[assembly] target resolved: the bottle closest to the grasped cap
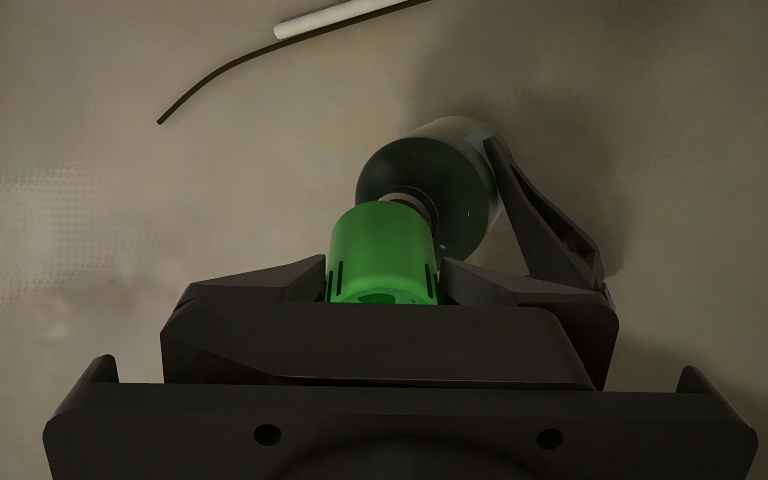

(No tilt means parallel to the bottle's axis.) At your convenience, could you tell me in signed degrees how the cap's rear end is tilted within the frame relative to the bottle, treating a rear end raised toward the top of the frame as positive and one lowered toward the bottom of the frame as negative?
-16°
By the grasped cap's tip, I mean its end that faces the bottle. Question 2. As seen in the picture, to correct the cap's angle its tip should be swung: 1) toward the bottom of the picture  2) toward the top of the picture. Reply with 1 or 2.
1
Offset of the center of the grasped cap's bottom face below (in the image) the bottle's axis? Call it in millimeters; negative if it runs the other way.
0.8
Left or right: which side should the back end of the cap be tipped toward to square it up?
Left
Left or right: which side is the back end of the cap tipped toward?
Right
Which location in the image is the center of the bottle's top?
(399, 225)
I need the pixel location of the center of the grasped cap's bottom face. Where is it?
(381, 243)
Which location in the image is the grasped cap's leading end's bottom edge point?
(381, 283)
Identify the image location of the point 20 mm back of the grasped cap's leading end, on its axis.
(381, 278)
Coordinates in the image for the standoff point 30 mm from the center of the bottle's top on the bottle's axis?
(370, 250)
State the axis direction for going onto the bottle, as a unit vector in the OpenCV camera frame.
[0.35, -0.31, 0.89]
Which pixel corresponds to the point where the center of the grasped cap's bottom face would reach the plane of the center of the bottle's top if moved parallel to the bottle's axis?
(399, 227)
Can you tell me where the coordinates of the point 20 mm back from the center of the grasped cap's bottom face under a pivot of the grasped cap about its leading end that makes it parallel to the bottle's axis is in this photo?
(360, 262)
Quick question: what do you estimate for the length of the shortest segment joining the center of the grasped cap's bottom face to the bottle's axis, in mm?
0.8
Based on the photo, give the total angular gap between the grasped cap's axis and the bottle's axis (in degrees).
26
